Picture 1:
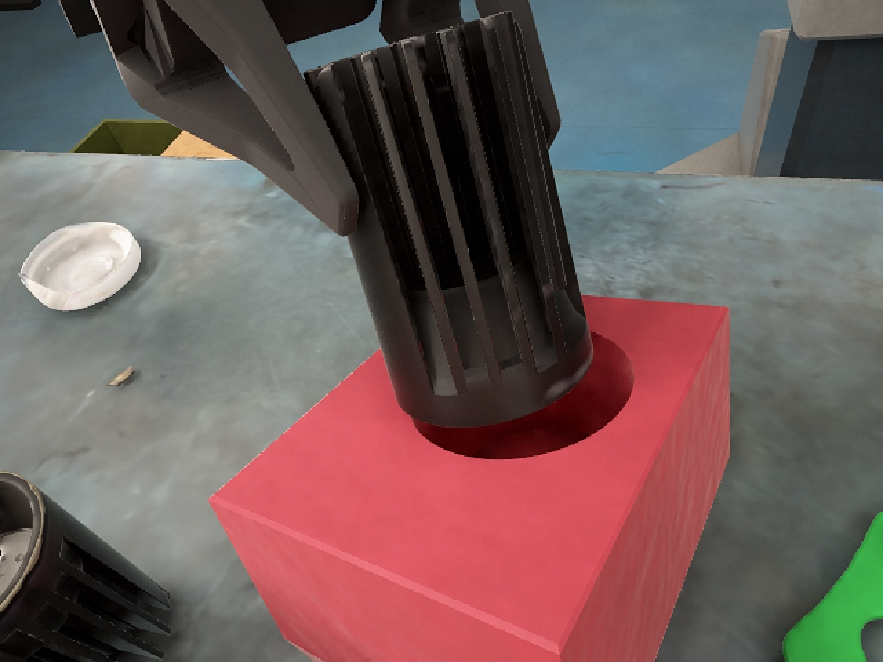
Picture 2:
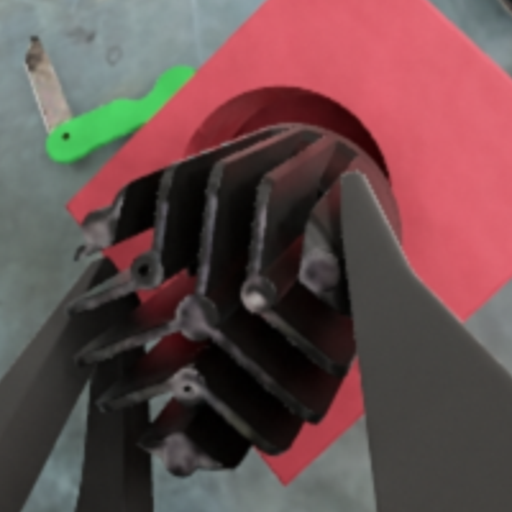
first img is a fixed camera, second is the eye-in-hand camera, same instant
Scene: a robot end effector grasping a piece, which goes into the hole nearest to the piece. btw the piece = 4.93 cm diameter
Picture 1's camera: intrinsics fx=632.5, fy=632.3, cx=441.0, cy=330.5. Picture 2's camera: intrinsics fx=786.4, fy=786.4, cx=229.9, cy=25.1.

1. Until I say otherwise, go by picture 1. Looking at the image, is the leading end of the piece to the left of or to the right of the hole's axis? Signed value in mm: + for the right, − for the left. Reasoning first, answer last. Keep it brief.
Leading end at [491, 366], hole at [517, 382]
Gap along the axis ≈ 1.7 mm
Pushed straight in, it lands at [492, 372]
Its miss has a component of 21.9 px to the left
Scale that way ≈ 4.15 px/mm
Offset = 21.9 / 4.15 = 5.3 mm
Final answer: -5.3
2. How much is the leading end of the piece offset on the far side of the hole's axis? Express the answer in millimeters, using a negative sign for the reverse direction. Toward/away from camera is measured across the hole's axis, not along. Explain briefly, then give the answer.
Picture 1: leading end at [491, 366], hole at [517, 382]
Picture 2: leading end at [294, 229], hole at [279, 197]
Let g be the gap along the axis, d the offset away from picture 1's camera, and s the offset to the right in picture 1
s ≈ -5.3 mm
In picture 1 it looks 5.0 mm out along the axis: 0.82 g + 0.57 d + 0.01 s = 5.0
In picture 2 it looks 8.1 mm across the axis (down is positive): 0.88 d - 0.47 s = 8.1
Solving: g = 1.7 mm, d = 6.4 mm
Final answer: 6.4
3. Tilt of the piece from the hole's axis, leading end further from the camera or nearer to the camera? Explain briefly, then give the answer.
If it were straight, the piece would be seen about 57° from end-on
It's seen about 60° from end-on
Its back end leans 60 - 57 = 3° further from the camera, so its leading end points nearer to the camera
Final answer: Nearer
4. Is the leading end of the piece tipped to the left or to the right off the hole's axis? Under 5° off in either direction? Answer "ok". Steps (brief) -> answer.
Leading end at [491, 366]
50 mm back along its center line: [439, 167]
If it were straight, that would be at [447, 168]
The difference has a component of 8.2 px to the left
At about 4.78 px/mm, that's 8.2 / 4.78 = 1.7 mm
Its back end leans asin(1.7 / 50) = 2° that way, so its leading end points to the right
Final answer: ok
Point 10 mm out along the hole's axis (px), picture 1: [510, 347]
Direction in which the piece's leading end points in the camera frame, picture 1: [0.26, 0.87, 0.43]
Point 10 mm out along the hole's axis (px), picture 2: [269, 200]
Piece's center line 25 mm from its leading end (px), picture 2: [271, 250]
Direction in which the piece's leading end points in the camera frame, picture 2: [0.27, 0.08, 0.96]
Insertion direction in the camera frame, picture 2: [0.29, 0.14, 0.95]
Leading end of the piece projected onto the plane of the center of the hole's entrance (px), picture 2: [296, 228]
